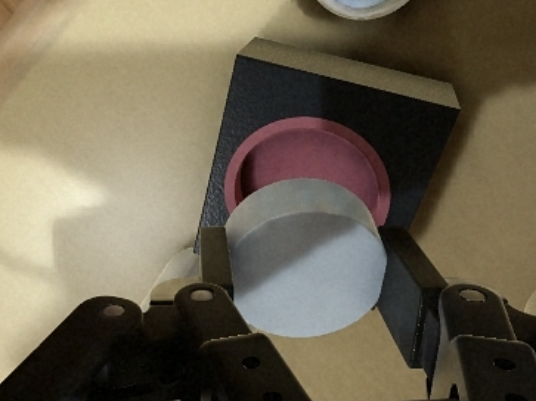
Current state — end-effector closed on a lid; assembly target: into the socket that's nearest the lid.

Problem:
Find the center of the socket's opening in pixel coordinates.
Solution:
(303, 196)
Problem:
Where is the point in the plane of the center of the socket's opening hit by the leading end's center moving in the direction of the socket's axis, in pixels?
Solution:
(312, 188)
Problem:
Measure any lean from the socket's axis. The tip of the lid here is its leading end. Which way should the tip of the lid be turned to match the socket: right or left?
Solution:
Right
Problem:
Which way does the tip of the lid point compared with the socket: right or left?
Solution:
Left
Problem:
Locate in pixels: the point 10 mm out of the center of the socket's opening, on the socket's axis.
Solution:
(300, 207)
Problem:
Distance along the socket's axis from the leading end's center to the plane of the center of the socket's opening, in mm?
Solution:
40.9 mm
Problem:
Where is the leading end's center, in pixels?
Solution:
(297, 243)
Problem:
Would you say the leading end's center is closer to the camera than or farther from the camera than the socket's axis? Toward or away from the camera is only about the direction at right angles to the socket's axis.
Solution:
Closer
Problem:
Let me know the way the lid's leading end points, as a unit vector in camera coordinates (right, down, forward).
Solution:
[0.05, -0.56, 0.83]
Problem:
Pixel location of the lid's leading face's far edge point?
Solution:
(279, 299)
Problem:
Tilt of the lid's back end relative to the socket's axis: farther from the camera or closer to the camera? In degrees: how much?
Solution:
4.1° farther
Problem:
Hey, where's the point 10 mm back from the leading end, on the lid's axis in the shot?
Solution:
(301, 264)
